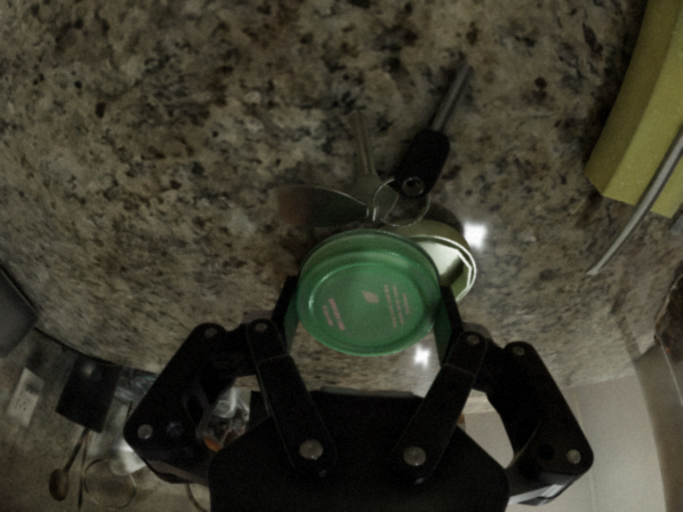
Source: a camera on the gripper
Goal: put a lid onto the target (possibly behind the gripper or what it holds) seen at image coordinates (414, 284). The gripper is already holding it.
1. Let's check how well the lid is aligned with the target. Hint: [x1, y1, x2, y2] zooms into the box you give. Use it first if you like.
[210, 132, 590, 512]
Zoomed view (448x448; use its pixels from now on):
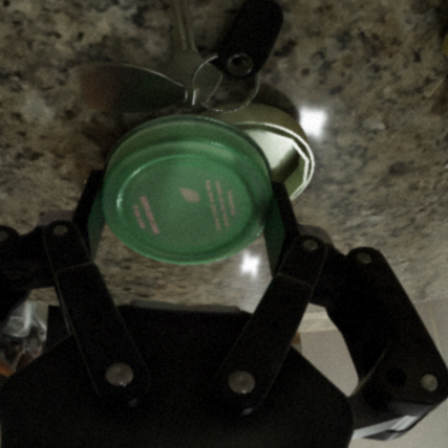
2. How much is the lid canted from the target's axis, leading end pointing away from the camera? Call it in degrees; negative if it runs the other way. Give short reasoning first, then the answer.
Leading end at (186, 188)
10 mm back along its center line: (186, 204)
If it were straight, that would be at (186, 207)
The difference has a component of 3.0 px towards the camera
At about 1.41 px/mm, that's 3.0 / 1.41 = 2.1 mm
Its tail end leans asin(2.1 / 10) = 12° that way, so its leading end points away from the camera
Answer: 12
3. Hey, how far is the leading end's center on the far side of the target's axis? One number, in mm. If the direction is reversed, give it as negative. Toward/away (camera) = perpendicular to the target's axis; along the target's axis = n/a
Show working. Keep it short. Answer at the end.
Leading end at (186, 188), target at (241, 179)
Gap along the axis ≈ 8.4 mm
Pushed straight on, it lands at (186, 173)
Its miss has a component of 10.0 px towards the camera
Scale that way ≈ 1.42 px/mm
Offset = 10.0 / 1.42 = 7.0 mm
Answer: -7.0
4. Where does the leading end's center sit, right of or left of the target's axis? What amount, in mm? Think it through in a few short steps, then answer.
Leading end at (186, 188), target at (241, 179)
Gap along the axis ≈ 8.4 mm
Pushed straight on, it lands at (186, 173)
Its miss has a component of 54.4 px left
Scale that way ≈ 2.25 px/mm
Offset = 54.4 / 2.25 = 24.2 mm
Answer: 24.2 mm left
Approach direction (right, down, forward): [0.05, -0.72, 0.69]
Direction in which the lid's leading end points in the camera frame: [0.09, -0.56, 0.83]
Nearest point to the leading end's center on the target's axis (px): (243, 194)
